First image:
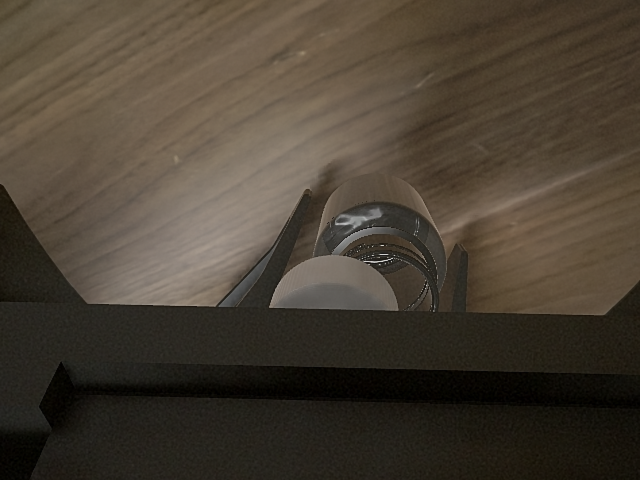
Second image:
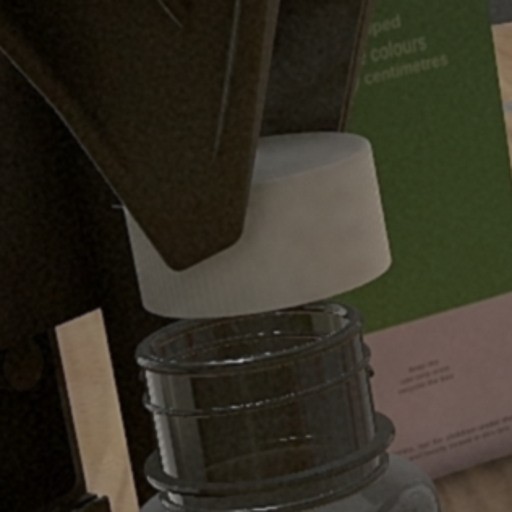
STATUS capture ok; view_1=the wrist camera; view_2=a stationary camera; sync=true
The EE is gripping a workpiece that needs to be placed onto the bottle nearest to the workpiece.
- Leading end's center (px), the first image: (334, 314)
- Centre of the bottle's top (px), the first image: (382, 303)
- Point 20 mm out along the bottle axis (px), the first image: (386, 338)
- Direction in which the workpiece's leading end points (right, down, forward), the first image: [0.07, -0.34, 0.94]
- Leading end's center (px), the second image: (267, 282)
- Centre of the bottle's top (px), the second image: (248, 329)
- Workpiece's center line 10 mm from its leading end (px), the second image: (255, 216)
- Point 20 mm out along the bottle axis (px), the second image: (224, 194)
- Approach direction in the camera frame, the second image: [0.13, 0.94, 0.31]
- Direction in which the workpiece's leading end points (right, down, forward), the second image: [0.15, 0.94, 0.30]
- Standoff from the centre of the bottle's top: 3 mm
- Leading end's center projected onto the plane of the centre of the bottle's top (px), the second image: (271, 303)
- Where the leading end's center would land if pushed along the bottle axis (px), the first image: (334, 309)
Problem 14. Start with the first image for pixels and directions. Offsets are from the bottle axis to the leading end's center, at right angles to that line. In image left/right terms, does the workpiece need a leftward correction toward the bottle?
No
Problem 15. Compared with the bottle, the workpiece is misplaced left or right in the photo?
Left
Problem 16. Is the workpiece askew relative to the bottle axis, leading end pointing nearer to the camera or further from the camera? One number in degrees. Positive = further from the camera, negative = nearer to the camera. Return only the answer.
-1
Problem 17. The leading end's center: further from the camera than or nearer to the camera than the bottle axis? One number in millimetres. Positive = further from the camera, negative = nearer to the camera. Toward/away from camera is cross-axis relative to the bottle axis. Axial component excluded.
2
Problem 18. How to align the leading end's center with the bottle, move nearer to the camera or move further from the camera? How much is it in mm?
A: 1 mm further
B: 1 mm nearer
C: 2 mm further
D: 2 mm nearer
D
